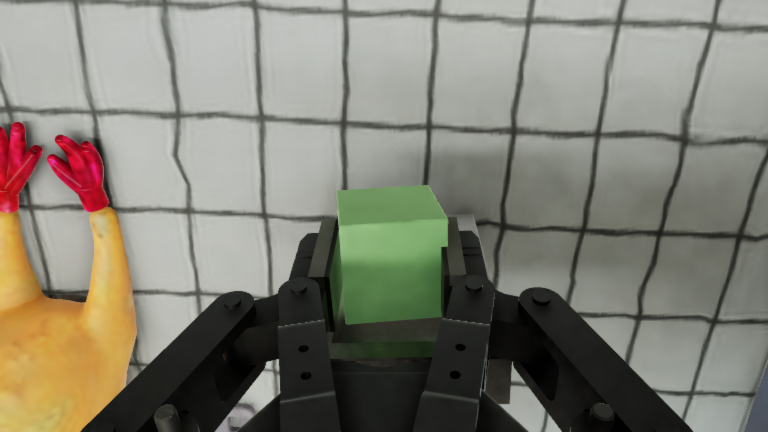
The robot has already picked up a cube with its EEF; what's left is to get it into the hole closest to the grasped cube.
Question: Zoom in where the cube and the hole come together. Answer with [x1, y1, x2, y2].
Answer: [230, 180, 470, 420]
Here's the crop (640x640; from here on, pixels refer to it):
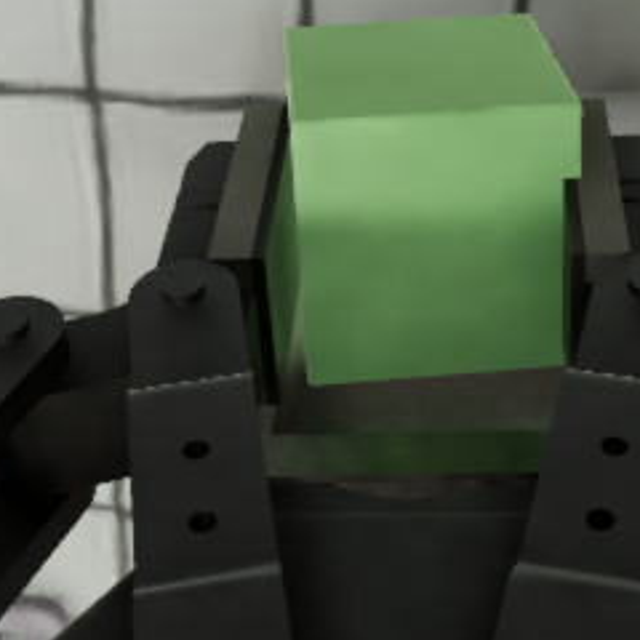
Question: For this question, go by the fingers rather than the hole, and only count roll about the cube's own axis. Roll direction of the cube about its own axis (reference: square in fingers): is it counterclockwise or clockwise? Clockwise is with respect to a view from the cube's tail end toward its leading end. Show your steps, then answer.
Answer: Across its leading end, its midline runs from (302, 317) to (553, 297)
Square in the fingers, that would run from (302, 308) to (555, 306)
So it's rolled about 8° counterclockwise
=> counterclockwise
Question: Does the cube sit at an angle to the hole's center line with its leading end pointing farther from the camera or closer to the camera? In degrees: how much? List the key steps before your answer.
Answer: Leading end at (428, 307)
30 mm back along its center line: (422, 102)
If it were straight, that would be at (419, 108)
The difference has a component of 6.6 px farther from the camera
At about 3.24 px/mm, that's 6.6 / 3.24 = 2.0 mm
Its tail end leans asin(2.0 / 30) = 4° that way, so its leading end points closer to the camera
=> 4° closer
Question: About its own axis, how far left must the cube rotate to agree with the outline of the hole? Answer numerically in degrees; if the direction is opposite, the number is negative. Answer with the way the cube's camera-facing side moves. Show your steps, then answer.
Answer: Across its leading end, its midline runs from (302, 317) to (553, 297)
Matched to the hole, that would run from (302, 309) to (555, 305)
So it's rolled about 7° right
=> 7
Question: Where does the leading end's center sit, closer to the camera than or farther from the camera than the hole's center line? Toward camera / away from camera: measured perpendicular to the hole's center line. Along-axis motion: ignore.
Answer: farther
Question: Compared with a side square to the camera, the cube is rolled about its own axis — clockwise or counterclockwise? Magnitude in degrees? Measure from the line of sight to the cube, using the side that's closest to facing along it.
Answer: 5° counterclockwise
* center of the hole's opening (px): (428, 340)
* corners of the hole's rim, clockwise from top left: (301, 266), (562, 259), (582, 429), (270, 435)
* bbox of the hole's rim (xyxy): [270, 259, 582, 435]
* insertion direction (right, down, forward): [0.04, 0.91, 0.41]
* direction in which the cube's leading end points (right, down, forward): [0.03, 0.94, 0.35]
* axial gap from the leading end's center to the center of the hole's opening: 2.7 mm
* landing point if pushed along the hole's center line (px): (429, 324)
